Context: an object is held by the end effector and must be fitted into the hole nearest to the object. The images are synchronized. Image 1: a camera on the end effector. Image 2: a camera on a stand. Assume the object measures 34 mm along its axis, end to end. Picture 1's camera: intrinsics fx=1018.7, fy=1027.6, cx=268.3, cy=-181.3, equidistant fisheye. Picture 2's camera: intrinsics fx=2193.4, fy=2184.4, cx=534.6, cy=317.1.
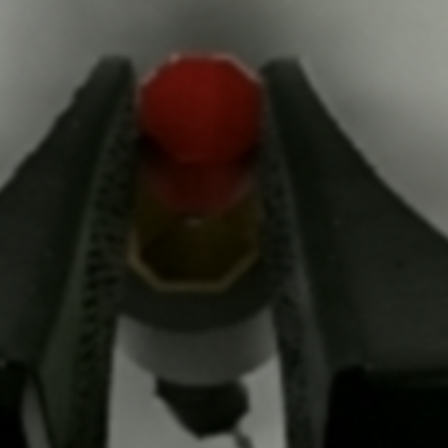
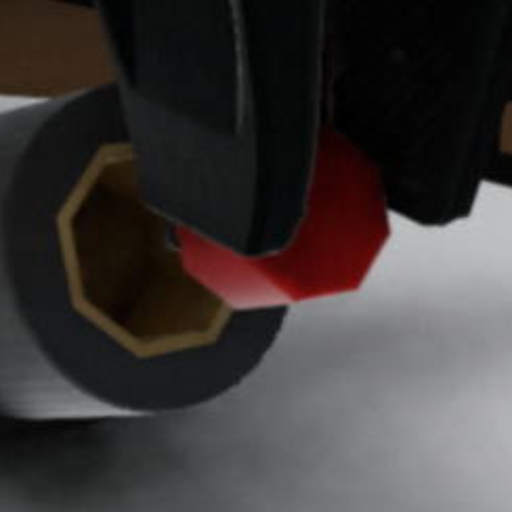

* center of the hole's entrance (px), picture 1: [190, 221]
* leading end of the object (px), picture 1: [192, 219]
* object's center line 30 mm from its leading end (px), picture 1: [202, 123]
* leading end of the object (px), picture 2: [165, 237]
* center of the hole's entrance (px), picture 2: [158, 245]
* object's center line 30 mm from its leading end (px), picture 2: [295, 215]
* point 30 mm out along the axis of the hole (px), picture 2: [312, 222]
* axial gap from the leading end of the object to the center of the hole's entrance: 2.4 mm
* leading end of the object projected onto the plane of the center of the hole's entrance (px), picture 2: [154, 239]
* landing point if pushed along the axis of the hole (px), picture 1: [193, 226]

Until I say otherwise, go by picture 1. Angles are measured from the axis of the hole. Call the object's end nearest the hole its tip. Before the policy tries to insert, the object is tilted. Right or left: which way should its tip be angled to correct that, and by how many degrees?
Right, 5.7 degrees

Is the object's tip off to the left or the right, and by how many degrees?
The left, 5.7°

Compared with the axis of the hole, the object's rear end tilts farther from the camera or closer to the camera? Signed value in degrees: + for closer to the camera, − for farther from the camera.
1.1

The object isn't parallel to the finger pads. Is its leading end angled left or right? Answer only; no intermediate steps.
left

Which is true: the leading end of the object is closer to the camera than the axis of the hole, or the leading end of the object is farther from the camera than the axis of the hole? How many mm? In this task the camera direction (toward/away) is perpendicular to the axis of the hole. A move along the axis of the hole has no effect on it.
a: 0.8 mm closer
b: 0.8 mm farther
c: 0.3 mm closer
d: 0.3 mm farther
a

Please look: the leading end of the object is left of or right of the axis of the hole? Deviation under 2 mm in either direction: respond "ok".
ok

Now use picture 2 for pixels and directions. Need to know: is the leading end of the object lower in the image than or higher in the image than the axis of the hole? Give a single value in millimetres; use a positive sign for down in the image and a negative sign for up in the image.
-0.8

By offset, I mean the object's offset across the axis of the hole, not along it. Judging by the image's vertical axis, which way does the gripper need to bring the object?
Down
